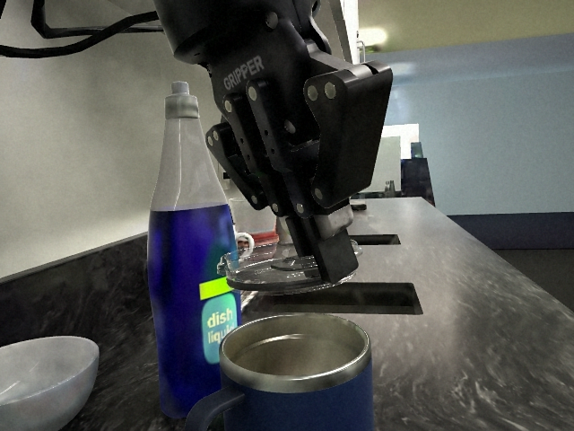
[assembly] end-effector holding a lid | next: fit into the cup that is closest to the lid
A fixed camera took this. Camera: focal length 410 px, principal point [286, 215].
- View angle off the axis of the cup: 66.1 degrees
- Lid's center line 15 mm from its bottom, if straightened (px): [291, 255]
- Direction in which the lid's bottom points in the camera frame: [0.11, 0.99, 0.05]
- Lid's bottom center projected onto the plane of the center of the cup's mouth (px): [295, 327]
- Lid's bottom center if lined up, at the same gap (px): [291, 286]
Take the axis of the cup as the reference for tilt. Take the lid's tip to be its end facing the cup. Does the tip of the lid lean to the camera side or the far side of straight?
It leans to the camera side, by 4.1°.
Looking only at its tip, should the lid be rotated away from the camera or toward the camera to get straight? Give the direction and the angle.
Away from the camera, 4.1°
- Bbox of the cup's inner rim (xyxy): [223, 313, 365, 374]
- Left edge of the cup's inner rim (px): [224, 342]
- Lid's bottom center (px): [292, 278]
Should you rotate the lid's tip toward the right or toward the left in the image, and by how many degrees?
Toward the left, 3.4°
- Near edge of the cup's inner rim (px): [296, 374]
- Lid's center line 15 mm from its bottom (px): [289, 254]
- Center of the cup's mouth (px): [294, 339]
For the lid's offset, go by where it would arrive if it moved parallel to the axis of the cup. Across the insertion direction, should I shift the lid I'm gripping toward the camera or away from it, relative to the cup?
I should shift it toward the camera.
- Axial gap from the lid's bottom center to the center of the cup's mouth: 32.1 mm
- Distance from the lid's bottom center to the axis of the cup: 17.4 mm
